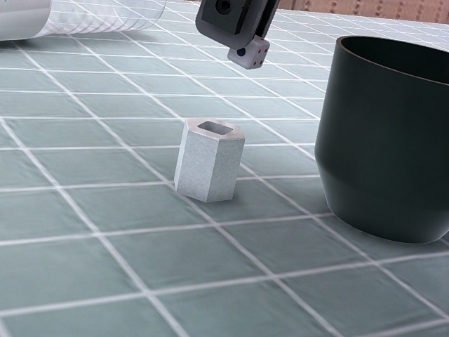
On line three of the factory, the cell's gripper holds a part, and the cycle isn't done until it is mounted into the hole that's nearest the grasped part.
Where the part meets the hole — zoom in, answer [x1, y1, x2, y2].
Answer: [130, 10, 320, 200]
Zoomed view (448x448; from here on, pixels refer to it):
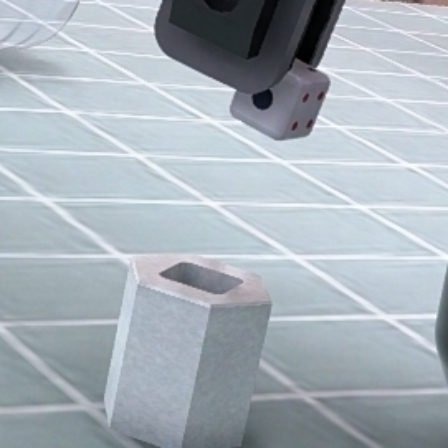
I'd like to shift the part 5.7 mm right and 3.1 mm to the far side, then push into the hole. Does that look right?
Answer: Not yet. That move goes the wrong way. Swing the part's back end 9° left and 3° to the far side, pivoting on its leading end. Roll it 10° counterclockwise, as seen from its back end. Move the part 5.7 mm left and 3.1 mm to the far side. Then slide it straight in.
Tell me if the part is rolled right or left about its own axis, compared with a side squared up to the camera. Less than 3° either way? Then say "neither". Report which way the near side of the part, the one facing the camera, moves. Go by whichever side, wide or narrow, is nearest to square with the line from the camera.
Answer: left
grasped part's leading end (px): (267, 127)
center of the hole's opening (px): (201, 277)
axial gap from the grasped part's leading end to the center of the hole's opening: 28.6 mm
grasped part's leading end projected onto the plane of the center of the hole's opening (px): (232, 290)
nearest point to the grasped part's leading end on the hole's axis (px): (234, 116)
